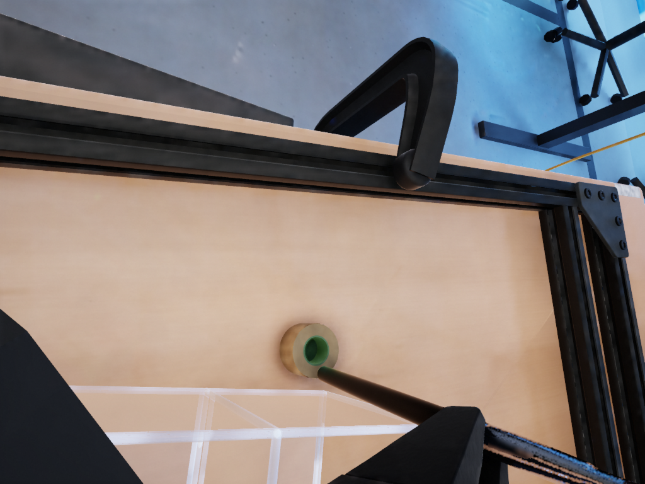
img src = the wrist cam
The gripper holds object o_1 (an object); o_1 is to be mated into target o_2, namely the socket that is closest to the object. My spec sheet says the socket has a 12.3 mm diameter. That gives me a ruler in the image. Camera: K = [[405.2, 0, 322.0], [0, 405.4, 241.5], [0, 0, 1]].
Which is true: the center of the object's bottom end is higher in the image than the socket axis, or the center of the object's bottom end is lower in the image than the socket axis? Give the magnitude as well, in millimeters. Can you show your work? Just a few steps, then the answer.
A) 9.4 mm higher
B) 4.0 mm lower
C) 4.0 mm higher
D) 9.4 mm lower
Leading end at (322, 372), socket at (316, 350)
Gap along the axis ≈ 1.7 mm
Pushed straight in, it lands at (320, 372)
Its miss has a component of 21.0 px toward the bottom of the picture
Scale that way ≈ 2.24 px/mm
Offset = 21.0 / 2.24 = 9.4 mm
So: D
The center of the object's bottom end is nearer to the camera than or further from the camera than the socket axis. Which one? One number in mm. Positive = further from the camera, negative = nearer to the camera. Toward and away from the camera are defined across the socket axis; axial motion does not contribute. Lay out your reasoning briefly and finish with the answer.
Leading end at (322, 372), socket at (316, 350)
Gap along the axis ≈ 1.7 mm
Pushed straight in, it lands at (320, 372)
Its miss has a component of 7.3 px further from the camera
Scale that way ≈ 1.87 px/mm
Offset = 7.3 / 1.87 = 3.9 mm
So: 3.9
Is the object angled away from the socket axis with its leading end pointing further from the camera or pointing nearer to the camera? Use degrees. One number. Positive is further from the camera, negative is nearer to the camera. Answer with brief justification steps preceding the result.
Leading end at (322, 372)
50 mm back along its center line: (388, 400)
If it were straight, that would be at (390, 388)
The difference has a component of 0.4 px nearer to the camera
At about 2.24 px/mm, that's 0.4 / 2.24 = 0.2 mm
Its tail end leans asin(0.2 / 50) = 0° that way
So: 0
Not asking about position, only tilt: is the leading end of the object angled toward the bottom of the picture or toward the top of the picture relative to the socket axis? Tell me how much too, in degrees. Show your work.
Leading end at (322, 372)
50 mm back along its center line: (388, 400)
If it were straight, that would be at (390, 388)
The difference has a component of 12.5 px toward the bottom of the picture
At about 2.99 px/mm, that's 12.5 / 2.99 = 4.2 mm
Its tail end leans asin(4.2 / 50) = 5° that way, so its leading end points toward the top of the picture
So: 5 degrees up
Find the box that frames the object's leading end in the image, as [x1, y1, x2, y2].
[315, 365, 328, 380]
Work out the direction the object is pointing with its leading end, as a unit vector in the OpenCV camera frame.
[-0.47, 0.09, 0.88]
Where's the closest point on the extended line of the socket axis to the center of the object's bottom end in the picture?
(318, 350)
